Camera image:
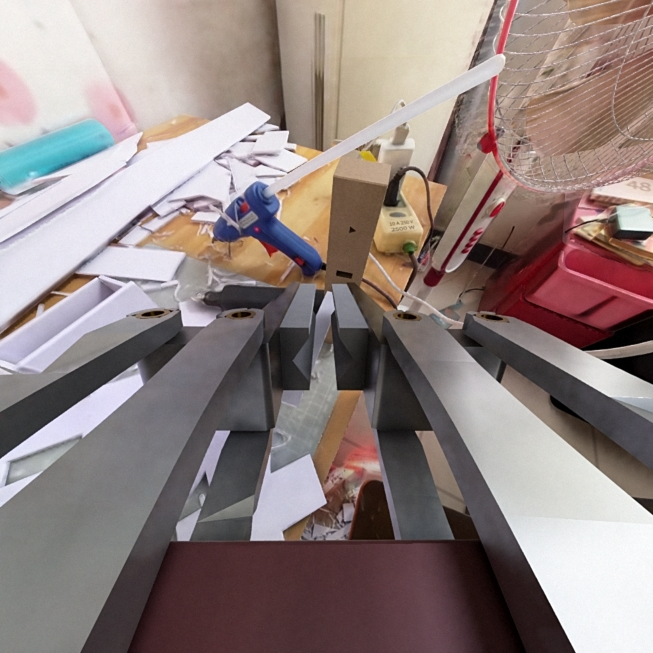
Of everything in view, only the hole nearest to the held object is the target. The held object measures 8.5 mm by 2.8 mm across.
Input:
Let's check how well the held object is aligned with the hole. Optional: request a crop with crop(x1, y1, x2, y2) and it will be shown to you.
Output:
crop(280, 230, 410, 360)
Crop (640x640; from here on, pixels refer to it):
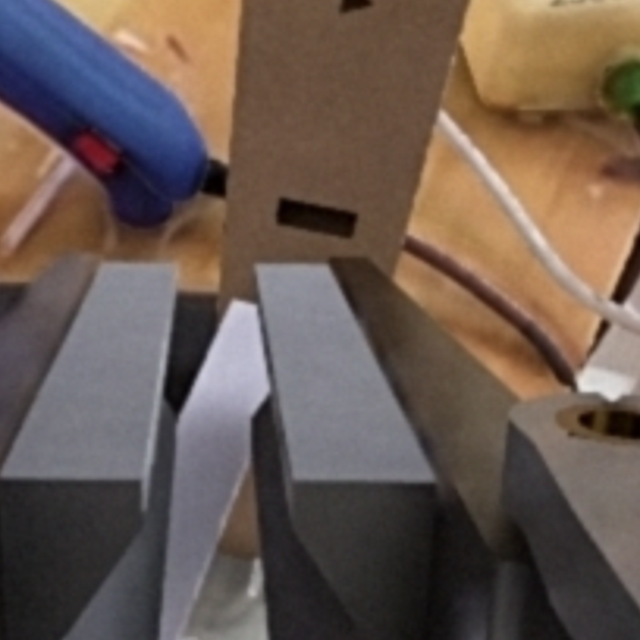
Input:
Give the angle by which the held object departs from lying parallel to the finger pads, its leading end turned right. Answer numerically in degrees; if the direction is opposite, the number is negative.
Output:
18.0
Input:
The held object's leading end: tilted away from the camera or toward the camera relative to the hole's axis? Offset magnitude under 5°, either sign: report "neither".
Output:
neither
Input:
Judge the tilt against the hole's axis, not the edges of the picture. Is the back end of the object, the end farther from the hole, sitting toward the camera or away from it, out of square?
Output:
Toward the camera
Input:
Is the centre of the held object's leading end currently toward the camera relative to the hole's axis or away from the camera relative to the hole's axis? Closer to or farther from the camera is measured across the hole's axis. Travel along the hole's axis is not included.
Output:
toward
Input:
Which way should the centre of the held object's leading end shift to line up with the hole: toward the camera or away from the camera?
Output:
away
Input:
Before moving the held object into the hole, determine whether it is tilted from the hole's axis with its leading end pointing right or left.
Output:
right
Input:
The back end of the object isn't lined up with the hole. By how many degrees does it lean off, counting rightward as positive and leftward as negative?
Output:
-5.8°
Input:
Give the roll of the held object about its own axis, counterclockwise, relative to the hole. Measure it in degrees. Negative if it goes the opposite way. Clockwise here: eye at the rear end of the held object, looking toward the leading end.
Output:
1.8
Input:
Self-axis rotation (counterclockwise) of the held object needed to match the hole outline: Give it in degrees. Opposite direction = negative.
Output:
-1.8
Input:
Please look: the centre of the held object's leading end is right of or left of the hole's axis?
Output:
left
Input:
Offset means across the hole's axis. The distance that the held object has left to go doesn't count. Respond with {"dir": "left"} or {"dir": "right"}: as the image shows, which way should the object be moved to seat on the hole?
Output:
{"dir": "right"}
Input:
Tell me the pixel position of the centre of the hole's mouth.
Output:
[314, 218]
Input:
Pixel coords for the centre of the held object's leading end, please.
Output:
[266, 315]
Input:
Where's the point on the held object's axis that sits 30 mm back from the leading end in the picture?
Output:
[181, 518]
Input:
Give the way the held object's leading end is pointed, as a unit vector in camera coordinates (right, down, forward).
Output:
[0.31, -0.77, 0.57]
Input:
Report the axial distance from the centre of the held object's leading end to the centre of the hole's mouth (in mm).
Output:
20.6 mm
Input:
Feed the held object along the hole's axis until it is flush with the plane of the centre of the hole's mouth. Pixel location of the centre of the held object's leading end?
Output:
[299, 191]
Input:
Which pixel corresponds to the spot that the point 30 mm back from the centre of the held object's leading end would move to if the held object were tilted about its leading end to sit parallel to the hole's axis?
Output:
[207, 536]
